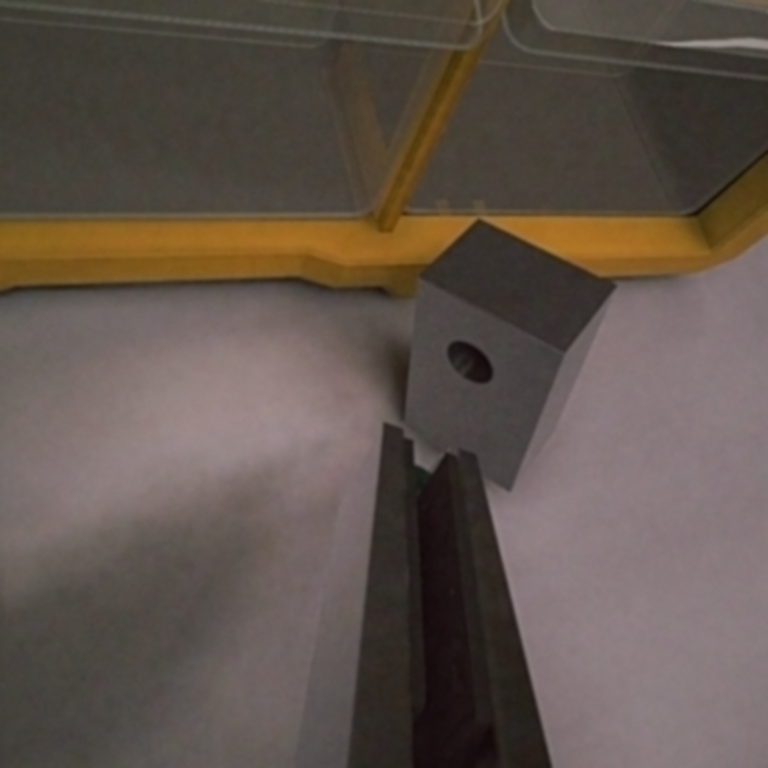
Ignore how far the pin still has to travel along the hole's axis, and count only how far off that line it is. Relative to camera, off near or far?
Near
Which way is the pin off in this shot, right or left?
It's off to the right.
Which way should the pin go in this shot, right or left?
It should go left.
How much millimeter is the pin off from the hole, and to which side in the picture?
8.8 mm to the right
